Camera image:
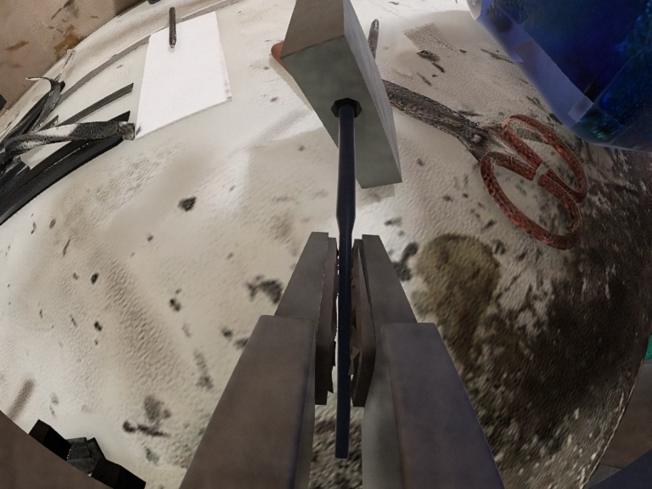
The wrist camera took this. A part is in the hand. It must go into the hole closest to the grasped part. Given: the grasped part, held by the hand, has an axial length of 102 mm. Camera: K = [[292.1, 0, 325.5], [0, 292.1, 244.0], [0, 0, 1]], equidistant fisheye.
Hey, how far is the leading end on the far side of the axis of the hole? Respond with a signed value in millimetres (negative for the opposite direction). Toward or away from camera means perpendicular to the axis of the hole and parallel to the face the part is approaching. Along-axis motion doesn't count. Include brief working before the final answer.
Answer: Leading end at (346, 110), hole at (346, 109)
Gap along the axis ≈ 2.4 mm
Pushed straight in, it lands at (346, 105)
Its miss has a component of 3.4 px toward the camera
Scale that way ≈ 1.99 px/mm
Offset = 3.4 / 1.99 = 1.7 mm
Answer: -1.7
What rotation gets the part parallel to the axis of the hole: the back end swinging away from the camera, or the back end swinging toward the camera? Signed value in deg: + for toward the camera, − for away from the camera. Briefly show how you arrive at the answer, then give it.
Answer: Leading end at (346, 110)
50 mm back along its center line: (346, 230)
If it were straight, that would be at (347, 241)
The difference has a component of 9.8 px toward the camera
At about 1.52 px/mm, that's 9.8 / 1.52 = 6.4 mm
Its back end leans asin(6.4 / 50) = 7° that way, so its leading end points away from the camera
Answer: -7
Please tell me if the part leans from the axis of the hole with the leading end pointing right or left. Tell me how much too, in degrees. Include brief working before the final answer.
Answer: Leading end at (346, 110)
50 mm back along its center line: (346, 230)
If it were straight, that would be at (347, 241)
The difference has a component of 0.8 px left
At about 3.89 px/mm, that's 0.8 / 3.89 = 0.2 mm
Its back end leans asin(0.2 / 50) = 0° that way
Answer: 0°
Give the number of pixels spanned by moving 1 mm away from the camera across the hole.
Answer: 2.0
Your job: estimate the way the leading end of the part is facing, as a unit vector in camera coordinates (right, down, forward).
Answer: [0.04, -0.88, 0.48]
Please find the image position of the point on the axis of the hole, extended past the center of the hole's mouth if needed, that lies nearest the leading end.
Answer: (346, 113)
